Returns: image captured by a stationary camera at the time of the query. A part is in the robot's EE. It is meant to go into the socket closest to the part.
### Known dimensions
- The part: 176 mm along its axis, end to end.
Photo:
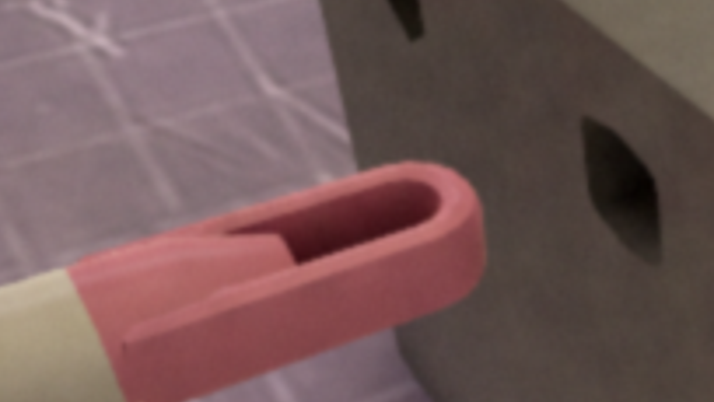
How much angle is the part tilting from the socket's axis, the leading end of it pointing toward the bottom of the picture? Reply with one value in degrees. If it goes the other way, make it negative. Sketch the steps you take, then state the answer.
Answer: Leading end at (477, 215)
30 mm back along its center line: (135, 330)
If it were straight, that would be at (133, 327)
The difference has a component of 2.6 px toward the bottom of the picture
At about 12.56 px/mm, that's 2.6 / 12.56 = 0.2 mm
Its back end leans asin(0.2 / 30) = 0° that way
Final answer: 0
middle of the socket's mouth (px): (621, 191)
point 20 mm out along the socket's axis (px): (424, 257)
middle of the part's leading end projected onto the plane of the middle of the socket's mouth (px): (616, 170)
